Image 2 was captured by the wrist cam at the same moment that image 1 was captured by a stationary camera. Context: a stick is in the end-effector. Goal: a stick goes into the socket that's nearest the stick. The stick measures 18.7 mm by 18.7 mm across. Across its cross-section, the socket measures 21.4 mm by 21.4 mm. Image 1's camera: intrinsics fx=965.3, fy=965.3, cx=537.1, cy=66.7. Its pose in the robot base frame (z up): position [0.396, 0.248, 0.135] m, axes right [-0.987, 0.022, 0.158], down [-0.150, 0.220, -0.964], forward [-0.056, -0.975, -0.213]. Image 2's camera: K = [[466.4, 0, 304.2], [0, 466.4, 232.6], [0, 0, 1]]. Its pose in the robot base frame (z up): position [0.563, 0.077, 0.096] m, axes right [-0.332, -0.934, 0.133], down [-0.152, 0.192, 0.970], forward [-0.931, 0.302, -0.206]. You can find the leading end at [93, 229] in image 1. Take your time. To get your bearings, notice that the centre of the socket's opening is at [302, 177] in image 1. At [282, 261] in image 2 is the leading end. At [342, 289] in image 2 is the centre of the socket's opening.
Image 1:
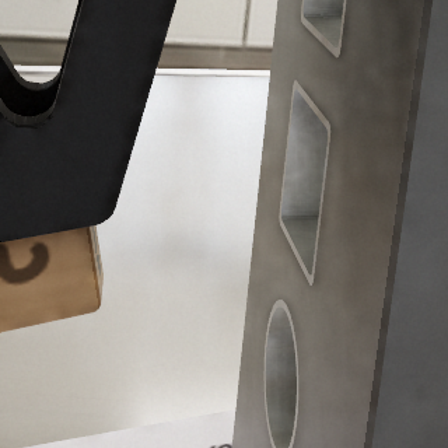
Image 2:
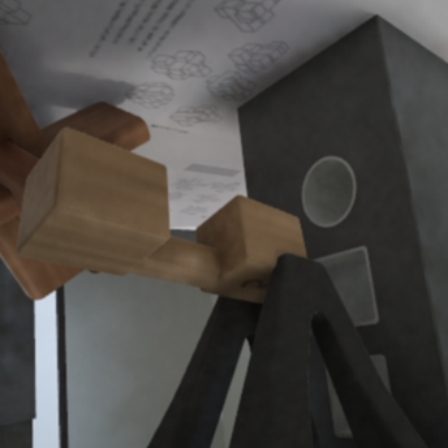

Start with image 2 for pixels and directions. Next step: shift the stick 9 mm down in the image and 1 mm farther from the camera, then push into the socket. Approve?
No. Swing the stick's back end 11° down in the image, pivoting on its leading end. Roll it 15° clockwise, as seen from its back end. Then make that move, and guide it straight in.
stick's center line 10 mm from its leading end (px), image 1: [11, 244]
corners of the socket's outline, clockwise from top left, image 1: [294, 86], [328, 131], [311, 278], [280, 217]
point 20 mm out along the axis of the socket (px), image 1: [155, 178]
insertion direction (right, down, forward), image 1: [0.89, 0.05, 0.45]
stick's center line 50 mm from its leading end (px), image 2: [102, 209]
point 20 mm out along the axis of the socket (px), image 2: [298, 291]
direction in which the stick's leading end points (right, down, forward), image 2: [0.69, 0.25, 0.68]
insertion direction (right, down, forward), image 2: [0.69, 0.06, 0.72]
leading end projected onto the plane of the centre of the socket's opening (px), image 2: [344, 262]
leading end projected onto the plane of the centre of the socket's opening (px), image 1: [293, 223]
